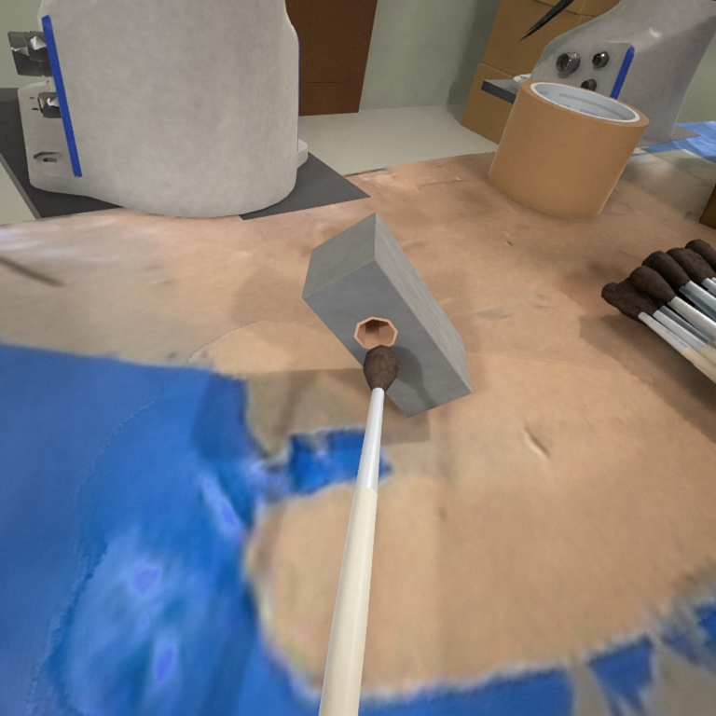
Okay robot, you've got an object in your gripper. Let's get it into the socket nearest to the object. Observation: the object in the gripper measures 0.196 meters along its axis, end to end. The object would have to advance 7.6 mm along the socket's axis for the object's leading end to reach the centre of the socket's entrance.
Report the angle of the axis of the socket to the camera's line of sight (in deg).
39.5°

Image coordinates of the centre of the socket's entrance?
(375, 334)

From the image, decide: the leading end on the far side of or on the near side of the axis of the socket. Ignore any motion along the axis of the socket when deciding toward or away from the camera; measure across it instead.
far side

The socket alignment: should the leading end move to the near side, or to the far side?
near side

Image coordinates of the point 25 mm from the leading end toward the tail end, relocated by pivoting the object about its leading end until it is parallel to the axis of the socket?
(382, 406)

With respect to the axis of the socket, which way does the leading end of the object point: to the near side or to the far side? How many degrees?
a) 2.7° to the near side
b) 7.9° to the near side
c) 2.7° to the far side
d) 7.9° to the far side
c

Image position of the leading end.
(383, 352)

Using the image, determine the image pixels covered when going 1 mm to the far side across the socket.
2.2

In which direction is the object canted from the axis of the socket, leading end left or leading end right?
right

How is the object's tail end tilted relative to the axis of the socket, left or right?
left

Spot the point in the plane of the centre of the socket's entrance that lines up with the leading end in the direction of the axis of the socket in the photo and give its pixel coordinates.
(383, 338)

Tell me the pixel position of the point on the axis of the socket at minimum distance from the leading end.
(375, 348)

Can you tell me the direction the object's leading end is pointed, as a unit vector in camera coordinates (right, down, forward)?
[0.12, -0.63, 0.76]

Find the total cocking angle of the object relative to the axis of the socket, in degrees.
5.0°
